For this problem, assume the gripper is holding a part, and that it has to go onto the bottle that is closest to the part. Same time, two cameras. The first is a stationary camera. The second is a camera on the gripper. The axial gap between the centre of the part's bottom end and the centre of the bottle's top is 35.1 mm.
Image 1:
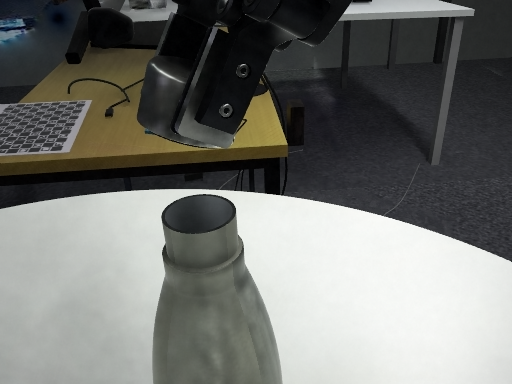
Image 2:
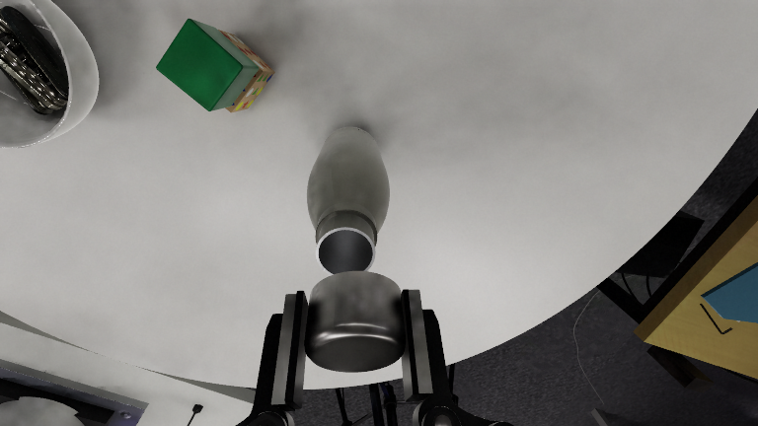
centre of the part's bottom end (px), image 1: (185, 132)
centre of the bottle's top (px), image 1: (198, 212)
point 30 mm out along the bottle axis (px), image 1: (191, 148)
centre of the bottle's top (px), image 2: (345, 254)
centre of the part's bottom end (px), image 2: (356, 295)
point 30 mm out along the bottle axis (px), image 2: (343, 288)
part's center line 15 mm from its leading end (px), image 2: (356, 327)
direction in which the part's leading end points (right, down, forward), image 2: [-0.05, -0.69, 0.72]
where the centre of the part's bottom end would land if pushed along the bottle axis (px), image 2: (356, 253)
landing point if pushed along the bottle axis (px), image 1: (193, 206)

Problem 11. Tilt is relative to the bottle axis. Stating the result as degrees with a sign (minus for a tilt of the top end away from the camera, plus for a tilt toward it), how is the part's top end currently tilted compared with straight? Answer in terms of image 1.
-6°

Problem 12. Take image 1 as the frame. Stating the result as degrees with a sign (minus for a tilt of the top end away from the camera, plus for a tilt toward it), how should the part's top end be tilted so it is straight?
+6°

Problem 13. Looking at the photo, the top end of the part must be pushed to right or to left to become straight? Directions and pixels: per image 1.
left

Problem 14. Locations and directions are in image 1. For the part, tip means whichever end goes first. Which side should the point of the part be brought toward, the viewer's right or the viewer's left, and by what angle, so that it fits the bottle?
The viewer's right, 19°

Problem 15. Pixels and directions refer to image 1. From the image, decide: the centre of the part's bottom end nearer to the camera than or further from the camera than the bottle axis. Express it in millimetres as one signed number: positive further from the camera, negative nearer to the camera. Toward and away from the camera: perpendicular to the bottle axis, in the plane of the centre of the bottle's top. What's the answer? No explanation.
+5

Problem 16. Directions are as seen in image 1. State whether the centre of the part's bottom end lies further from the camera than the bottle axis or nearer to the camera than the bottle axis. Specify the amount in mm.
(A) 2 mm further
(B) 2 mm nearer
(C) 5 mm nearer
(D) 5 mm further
D
